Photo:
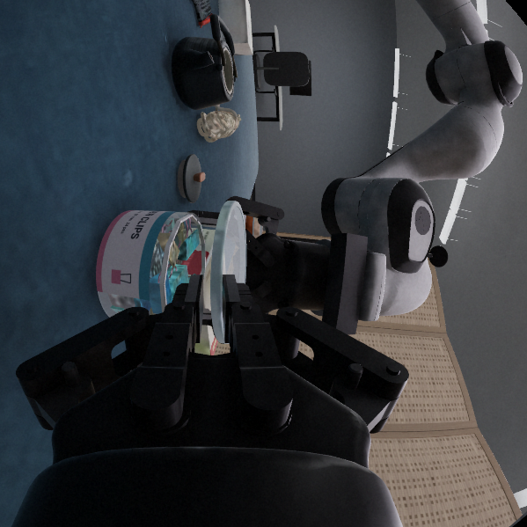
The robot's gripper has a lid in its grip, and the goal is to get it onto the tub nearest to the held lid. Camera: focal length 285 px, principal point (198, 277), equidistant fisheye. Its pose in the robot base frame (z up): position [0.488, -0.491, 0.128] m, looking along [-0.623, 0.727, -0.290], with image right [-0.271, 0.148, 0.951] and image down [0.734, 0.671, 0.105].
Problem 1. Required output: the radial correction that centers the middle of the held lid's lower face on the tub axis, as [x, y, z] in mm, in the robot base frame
[-3.5, 11.8, 0.0]
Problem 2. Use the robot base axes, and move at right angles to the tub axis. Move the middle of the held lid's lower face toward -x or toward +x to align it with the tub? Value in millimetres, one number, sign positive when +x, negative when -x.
-3.5
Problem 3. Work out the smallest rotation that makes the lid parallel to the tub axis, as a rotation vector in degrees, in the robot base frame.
[-2, 2, 0]
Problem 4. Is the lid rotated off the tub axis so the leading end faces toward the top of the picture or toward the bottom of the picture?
down
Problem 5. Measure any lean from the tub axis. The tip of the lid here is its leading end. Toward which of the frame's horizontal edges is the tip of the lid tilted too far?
Toward the bottom edge
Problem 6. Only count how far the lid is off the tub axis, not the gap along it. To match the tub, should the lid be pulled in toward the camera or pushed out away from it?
Pushed out
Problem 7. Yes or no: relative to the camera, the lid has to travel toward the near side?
No
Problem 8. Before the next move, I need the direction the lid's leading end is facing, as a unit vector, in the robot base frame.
[0.03, 0.04, -1.00]
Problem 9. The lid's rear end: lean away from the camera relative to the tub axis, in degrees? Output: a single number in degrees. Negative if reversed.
0
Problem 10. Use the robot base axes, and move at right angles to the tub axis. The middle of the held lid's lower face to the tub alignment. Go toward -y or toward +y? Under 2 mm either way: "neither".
+y
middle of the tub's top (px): (189, 274)
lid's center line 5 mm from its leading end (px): (235, 272)
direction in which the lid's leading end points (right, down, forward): [-0.95, -0.05, 0.30]
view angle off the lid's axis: 79°
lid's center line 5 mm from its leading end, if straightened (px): (235, 272)
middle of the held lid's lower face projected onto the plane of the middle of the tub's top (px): (185, 267)
